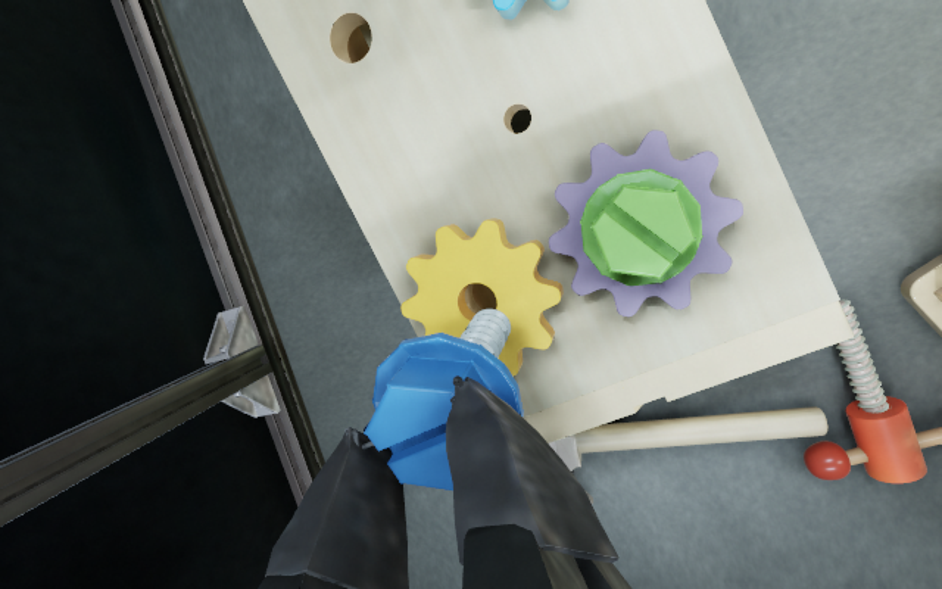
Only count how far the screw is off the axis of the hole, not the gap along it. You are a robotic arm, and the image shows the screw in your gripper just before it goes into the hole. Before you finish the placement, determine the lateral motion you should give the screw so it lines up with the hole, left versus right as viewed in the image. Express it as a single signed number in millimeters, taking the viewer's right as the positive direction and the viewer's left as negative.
-9 mm
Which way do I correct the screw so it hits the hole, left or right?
left
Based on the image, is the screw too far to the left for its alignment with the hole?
No
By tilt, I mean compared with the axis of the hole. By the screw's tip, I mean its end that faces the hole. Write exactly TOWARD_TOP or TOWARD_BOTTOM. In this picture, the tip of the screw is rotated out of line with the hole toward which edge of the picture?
TOWARD_TOP
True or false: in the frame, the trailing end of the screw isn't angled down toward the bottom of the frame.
False
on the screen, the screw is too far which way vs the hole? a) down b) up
a
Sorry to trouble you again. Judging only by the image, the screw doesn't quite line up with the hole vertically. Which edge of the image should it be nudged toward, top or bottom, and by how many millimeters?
Top, 3 mm
